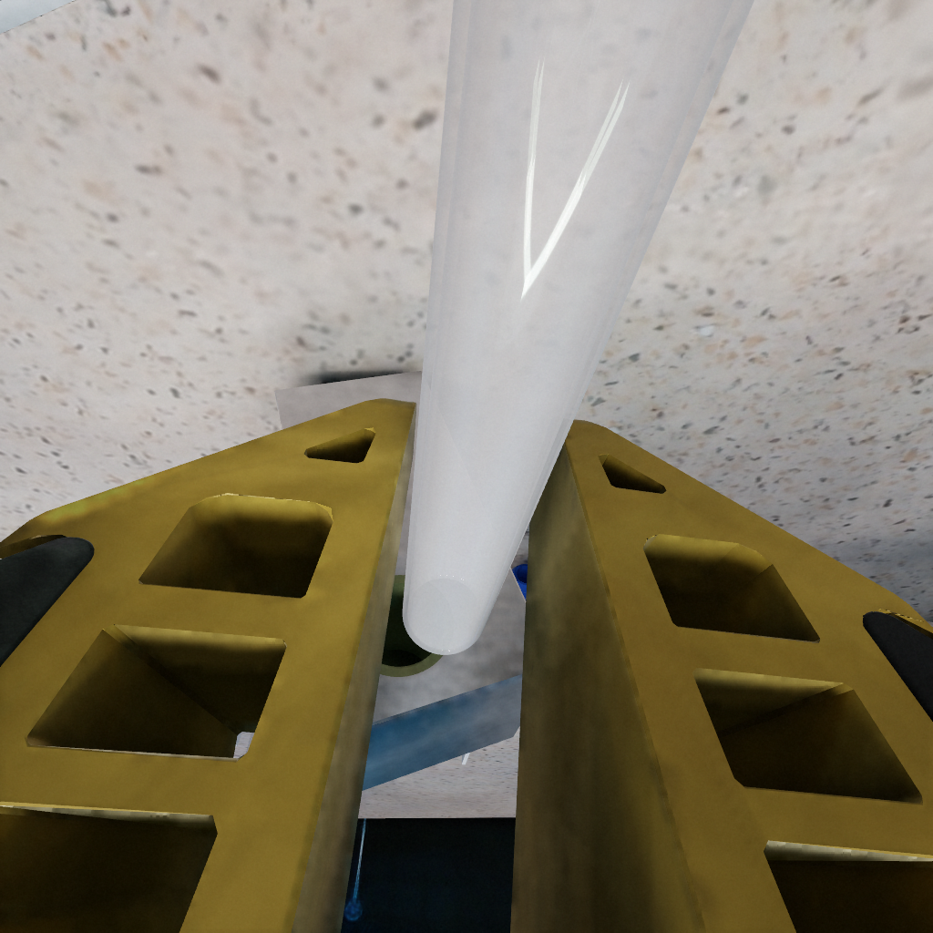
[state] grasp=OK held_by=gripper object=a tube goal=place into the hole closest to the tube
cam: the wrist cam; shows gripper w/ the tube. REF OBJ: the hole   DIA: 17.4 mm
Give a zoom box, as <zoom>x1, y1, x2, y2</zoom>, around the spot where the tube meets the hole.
<zoom>230, 420, 690, 880</zoom>
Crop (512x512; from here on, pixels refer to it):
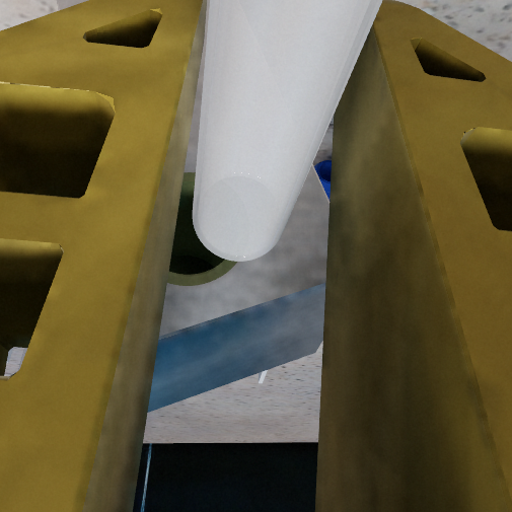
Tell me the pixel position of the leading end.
[238, 215]
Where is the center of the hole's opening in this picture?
[189, 225]
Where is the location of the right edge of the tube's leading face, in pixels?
[285, 220]
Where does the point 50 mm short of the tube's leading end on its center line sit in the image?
[288, 16]
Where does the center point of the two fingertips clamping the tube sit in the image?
[278, 9]
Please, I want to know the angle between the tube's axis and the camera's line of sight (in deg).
21 degrees
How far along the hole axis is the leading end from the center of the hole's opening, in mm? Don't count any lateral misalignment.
14 mm
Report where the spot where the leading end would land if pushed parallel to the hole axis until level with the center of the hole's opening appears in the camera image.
[231, 253]
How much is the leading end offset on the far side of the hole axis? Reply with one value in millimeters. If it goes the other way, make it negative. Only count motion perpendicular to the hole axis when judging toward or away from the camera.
-4
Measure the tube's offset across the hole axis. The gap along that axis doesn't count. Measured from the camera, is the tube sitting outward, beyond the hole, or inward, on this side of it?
Inward
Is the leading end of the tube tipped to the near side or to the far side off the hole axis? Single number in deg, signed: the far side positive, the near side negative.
+6
